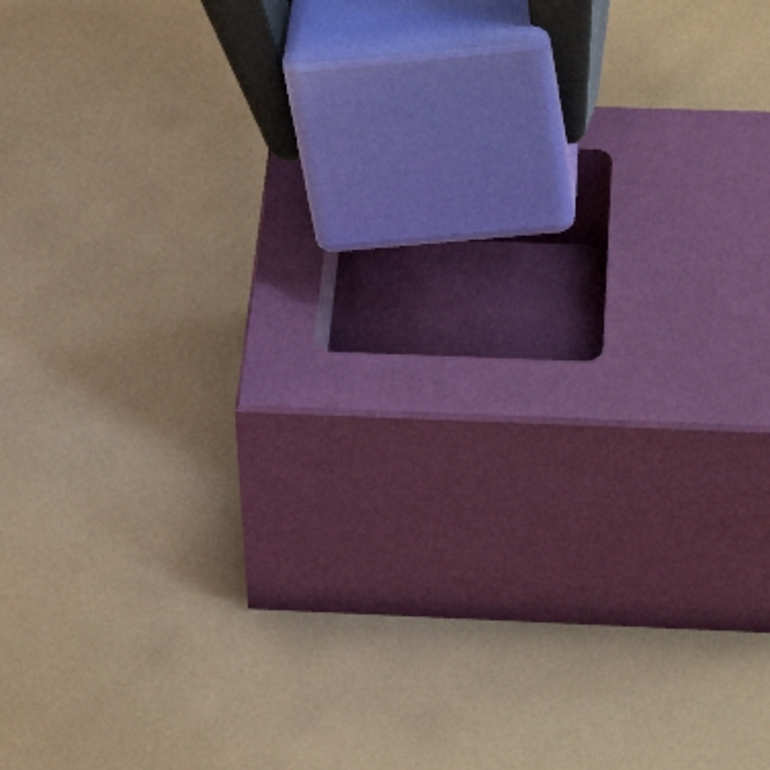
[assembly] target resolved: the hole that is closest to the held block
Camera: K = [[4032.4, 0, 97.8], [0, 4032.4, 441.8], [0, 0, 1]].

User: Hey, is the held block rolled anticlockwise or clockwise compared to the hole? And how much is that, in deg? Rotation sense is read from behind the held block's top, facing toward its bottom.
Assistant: Anticlockwise, 1.3 deg
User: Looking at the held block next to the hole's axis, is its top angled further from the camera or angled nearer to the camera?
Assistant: Further
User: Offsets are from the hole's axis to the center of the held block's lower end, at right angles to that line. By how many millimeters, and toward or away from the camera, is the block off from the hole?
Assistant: 4.3 mm away from the camera.
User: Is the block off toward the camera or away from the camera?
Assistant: away from the camera
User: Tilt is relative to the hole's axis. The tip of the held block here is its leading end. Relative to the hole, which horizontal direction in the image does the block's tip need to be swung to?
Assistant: Left
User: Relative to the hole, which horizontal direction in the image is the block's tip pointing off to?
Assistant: Right
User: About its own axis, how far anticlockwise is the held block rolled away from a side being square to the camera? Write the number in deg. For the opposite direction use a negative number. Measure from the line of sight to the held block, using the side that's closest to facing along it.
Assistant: -8.1
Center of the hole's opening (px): [465, 248]
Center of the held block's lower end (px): [452, 170]
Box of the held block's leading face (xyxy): [317, 84, 582, 259]
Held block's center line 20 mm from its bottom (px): [427, 19]
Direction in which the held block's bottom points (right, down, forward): [0.19, 0.78, 0.59]
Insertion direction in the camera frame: [0.07, 0.67, 0.74]
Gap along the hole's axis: 8.1 mm
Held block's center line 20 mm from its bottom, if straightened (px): [451, 37]
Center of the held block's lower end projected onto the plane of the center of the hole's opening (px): [453, 221]
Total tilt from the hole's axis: 12.6 deg
